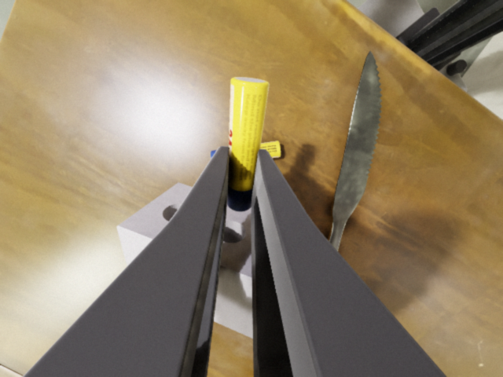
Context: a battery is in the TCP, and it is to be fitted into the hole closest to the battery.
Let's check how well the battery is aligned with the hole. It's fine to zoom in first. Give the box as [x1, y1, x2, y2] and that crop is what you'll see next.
[170, 100, 330, 260]
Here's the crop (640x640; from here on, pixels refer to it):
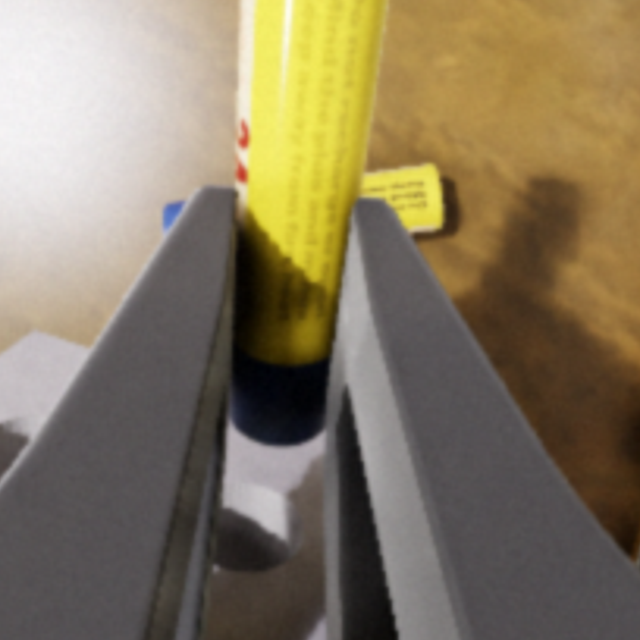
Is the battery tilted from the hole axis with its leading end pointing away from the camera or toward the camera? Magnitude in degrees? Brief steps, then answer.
If it were straight, the battery would be seen about 53° from end-on
It's seen about 48° from end-on
Its back end leans 53 - 48 = 5° toward the camera, so its leading end points away from the camera
=> 5° away
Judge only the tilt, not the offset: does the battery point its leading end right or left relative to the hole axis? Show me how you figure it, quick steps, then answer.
Leading end at (278, 421)
30 mm back along its center line: (303, 129)
If it were straight, that would be at (331, 123)
The difference has a component of 26.0 px left
At about 12.78 px/mm, that's 26.0 / 12.78 = 2.0 mm
Its back end leans asin(2.0 / 30) = 4° that way, so its leading end points right
=> Right
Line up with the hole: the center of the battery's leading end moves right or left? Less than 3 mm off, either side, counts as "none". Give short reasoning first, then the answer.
Leading end at (278, 421), hole at (244, 524)
Gap along the axis ≈ 14.4 mm
Pushed straight in, it lands at (259, 524)
Its miss has a component of 15.1 px right
Scale that way ≈ 9.1 px/mm
Offset = 15.1 / 9.1 = 1.7 mm
=> none
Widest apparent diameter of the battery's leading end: 101 px
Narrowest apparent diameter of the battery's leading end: 67 px
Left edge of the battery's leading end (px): (227, 415)
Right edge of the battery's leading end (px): (328, 426)
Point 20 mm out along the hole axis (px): (268, 374)
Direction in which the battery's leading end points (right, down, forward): [-0.10, 0.80, 0.59]
